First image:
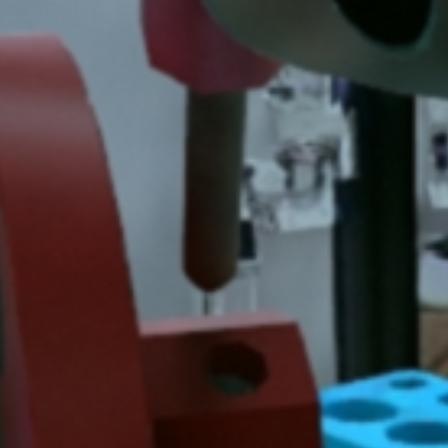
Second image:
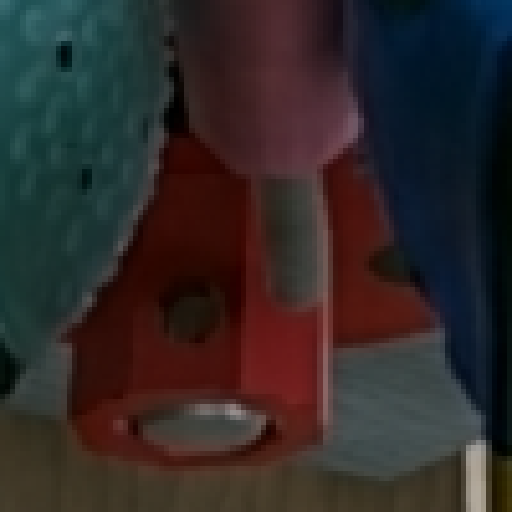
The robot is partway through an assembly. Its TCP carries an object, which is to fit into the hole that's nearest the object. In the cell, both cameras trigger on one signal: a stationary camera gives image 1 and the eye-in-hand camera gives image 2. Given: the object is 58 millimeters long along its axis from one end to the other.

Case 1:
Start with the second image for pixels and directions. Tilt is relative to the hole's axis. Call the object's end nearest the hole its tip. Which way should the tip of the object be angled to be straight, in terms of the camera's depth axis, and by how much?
Away from the camera, 4°
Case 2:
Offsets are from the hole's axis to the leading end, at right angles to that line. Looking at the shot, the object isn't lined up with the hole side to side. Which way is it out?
Right
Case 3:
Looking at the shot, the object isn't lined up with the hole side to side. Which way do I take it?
Left
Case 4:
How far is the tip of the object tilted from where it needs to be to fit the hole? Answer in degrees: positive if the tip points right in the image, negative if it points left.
-2°
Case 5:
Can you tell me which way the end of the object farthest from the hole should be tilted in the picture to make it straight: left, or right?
Left
